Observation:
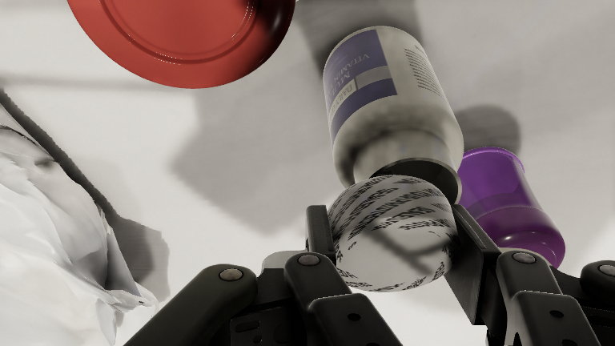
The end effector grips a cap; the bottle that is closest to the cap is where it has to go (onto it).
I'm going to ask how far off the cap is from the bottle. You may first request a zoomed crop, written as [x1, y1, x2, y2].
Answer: [240, 56, 530, 346]
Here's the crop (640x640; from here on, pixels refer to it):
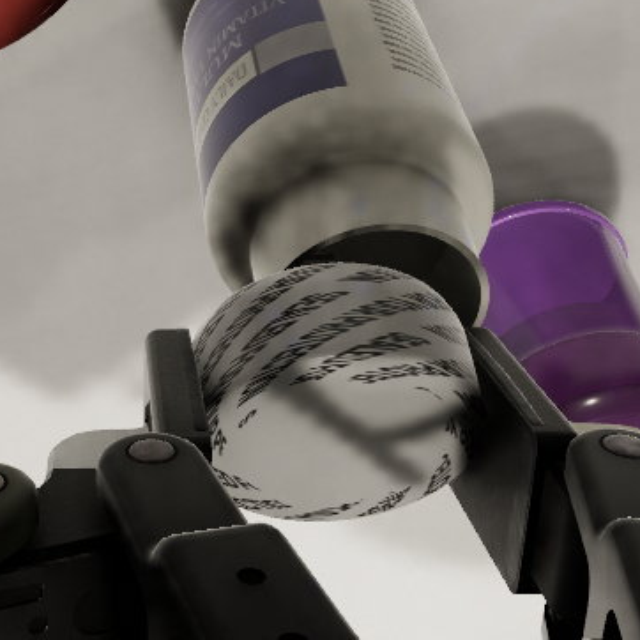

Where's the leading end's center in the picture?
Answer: x=322, y=352

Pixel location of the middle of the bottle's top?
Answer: x=375, y=312

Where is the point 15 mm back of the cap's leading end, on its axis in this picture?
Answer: x=336, y=439

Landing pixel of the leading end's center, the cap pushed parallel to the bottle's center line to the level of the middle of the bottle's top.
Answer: x=315, y=322

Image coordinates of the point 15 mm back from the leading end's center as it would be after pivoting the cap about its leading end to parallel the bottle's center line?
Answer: x=340, y=432

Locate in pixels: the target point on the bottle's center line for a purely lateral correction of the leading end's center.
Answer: x=384, y=342

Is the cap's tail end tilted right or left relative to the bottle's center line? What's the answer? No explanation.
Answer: left

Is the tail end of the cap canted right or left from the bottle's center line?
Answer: left

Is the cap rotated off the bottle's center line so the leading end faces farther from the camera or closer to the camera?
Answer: closer

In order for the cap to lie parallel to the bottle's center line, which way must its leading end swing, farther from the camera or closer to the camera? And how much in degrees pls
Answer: farther, 5°
